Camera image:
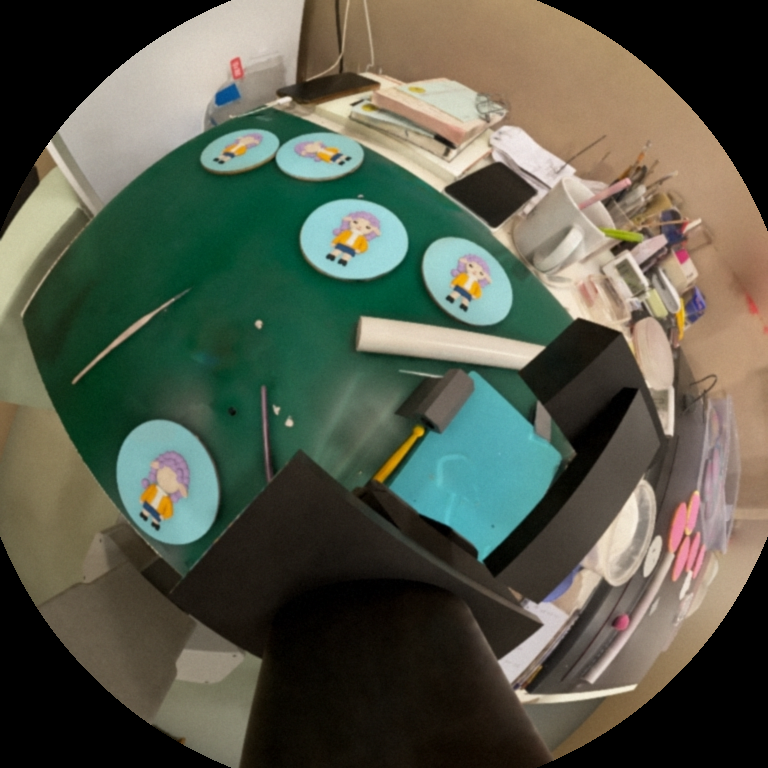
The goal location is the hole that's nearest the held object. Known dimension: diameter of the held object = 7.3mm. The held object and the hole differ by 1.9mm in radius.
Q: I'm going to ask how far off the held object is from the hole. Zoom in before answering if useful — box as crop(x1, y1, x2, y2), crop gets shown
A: crop(390, 390, 490, 490)
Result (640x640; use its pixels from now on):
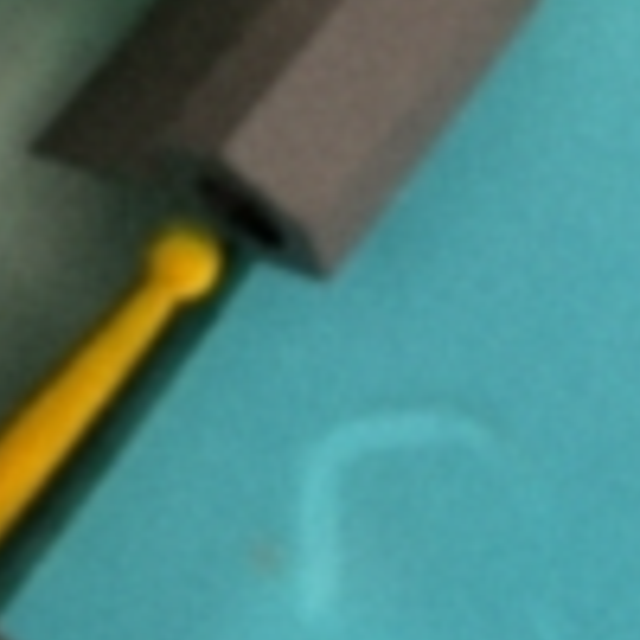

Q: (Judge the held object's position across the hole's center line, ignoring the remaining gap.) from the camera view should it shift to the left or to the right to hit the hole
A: to the right

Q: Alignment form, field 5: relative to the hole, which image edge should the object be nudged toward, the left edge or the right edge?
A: Right edge

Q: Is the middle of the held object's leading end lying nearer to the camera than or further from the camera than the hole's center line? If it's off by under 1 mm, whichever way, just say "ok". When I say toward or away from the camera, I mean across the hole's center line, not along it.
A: nearer

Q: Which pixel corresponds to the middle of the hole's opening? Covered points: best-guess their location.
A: [240, 212]

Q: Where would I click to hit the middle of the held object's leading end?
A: [204, 229]

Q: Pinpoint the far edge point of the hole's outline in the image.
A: [230, 224]

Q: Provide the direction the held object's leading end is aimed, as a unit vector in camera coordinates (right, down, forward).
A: [0.64, -0.72, 0.27]

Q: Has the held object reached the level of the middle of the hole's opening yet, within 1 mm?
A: no

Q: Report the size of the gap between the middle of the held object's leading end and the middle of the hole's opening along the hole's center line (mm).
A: 5 mm

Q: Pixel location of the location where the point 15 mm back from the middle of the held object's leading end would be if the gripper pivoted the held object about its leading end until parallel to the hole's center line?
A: [104, 350]

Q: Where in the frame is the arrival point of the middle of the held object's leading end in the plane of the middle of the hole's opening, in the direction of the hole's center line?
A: [235, 191]

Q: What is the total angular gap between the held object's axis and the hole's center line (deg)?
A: 1°
